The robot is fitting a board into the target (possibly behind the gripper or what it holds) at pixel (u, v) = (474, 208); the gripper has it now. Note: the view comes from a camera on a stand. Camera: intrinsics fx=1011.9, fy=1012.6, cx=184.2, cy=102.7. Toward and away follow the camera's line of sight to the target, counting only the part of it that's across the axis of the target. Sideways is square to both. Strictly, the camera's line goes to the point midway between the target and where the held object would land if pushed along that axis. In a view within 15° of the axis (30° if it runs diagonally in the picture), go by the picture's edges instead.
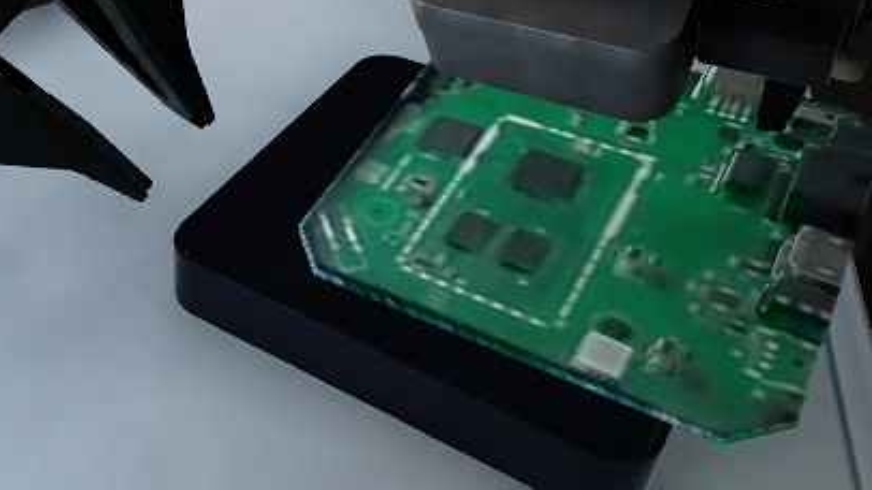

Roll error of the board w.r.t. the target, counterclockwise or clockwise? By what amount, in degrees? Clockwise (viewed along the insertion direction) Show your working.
Across its bottom, its midline runs from [381, 125] to [843, 271]
Matched to the target, that would run from [380, 125] to [843, 269]
So it's rolled about 0°
Final answer: 0°
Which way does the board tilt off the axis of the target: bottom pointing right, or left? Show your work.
Bottom at [585, 189]
10 mm back along its center line: [590, 157]
If it were straight, that would be at [594, 154]
The difference has a component of 4.1 px left
At about 4.81 px/mm, that's 4.1 / 4.81 = 0.9 mm
Its top leans asin(0.9 / 10) = 5° that way, so its bottom points right
Final answer: Right
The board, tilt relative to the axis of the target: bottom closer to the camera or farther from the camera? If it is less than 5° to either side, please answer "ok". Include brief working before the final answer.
If it were straight, the board would be seen about 54° from end-on
It's seen about 47° from end-on
Its top leans 54 - 47 = 7° closer to the camera, so its bottom points farther from the camera
Final answer: Farther
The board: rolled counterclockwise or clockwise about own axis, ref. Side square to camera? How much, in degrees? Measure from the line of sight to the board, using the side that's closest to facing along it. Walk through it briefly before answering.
Across its bottom, its midline runs from [381, 125] to [843, 271]
Square to the camera, that would run from [363, 155] to [847, 229]
So it's rolled about 14° clockwise
Final answer: Clockwise, 14°
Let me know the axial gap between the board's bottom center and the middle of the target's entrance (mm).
11.1 mm
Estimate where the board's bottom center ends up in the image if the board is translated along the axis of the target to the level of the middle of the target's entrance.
[575, 226]
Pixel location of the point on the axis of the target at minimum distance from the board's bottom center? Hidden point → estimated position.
[481, 171]
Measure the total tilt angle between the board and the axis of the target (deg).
9°
